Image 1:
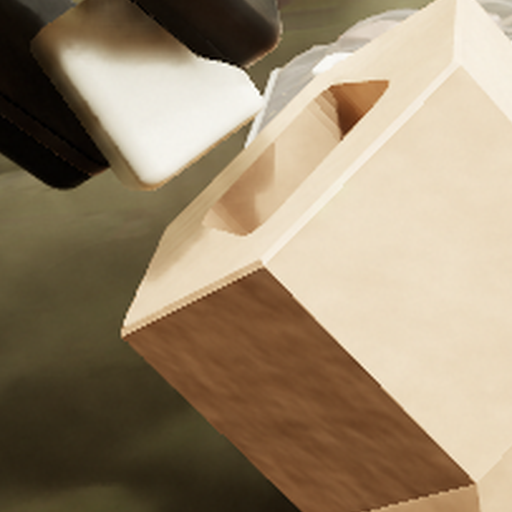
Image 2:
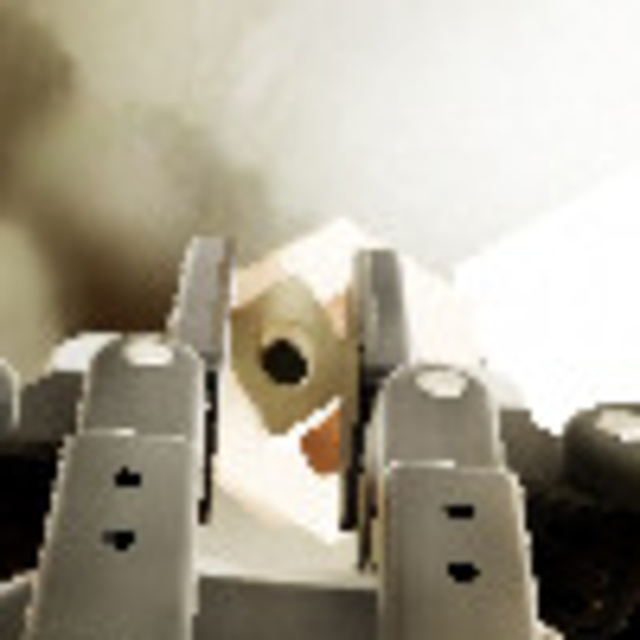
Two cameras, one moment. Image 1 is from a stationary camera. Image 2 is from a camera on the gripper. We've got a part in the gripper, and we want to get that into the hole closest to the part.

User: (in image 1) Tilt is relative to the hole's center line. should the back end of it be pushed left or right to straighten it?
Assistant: left
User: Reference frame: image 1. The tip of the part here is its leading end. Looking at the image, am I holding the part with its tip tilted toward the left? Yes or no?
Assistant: Yes
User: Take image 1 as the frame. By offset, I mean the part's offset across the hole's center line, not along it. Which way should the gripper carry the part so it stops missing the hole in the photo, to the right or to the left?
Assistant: It should carry it to the right.
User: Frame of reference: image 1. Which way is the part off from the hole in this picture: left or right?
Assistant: left
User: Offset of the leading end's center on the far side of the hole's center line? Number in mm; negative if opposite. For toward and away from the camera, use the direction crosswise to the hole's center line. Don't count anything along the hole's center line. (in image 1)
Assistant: 3
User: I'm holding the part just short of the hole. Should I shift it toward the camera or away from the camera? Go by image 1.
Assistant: I should shift it toward the camera.
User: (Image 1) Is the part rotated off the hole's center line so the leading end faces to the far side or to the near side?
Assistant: near side
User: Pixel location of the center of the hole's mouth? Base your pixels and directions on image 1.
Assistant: (291, 154)
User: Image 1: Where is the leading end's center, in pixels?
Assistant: (196, 151)
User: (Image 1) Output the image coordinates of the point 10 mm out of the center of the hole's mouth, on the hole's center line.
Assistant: (218, 77)
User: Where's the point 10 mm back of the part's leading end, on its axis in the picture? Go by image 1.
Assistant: (134, 63)
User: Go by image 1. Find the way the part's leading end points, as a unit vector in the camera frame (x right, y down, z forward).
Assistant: [0.56, 0.80, 0.21]
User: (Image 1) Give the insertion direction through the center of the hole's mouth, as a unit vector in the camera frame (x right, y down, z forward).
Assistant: [0.67, 0.69, 0.27]
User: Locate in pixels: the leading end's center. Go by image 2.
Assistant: (282, 373)
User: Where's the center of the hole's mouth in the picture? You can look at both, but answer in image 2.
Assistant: (334, 380)
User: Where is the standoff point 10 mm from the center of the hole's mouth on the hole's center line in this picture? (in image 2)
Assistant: (330, 377)
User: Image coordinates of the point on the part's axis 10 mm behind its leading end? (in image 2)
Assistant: (284, 362)
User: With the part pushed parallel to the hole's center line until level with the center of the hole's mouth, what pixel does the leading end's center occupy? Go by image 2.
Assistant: (286, 375)
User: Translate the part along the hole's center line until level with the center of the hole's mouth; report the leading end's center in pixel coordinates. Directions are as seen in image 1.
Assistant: (239, 196)
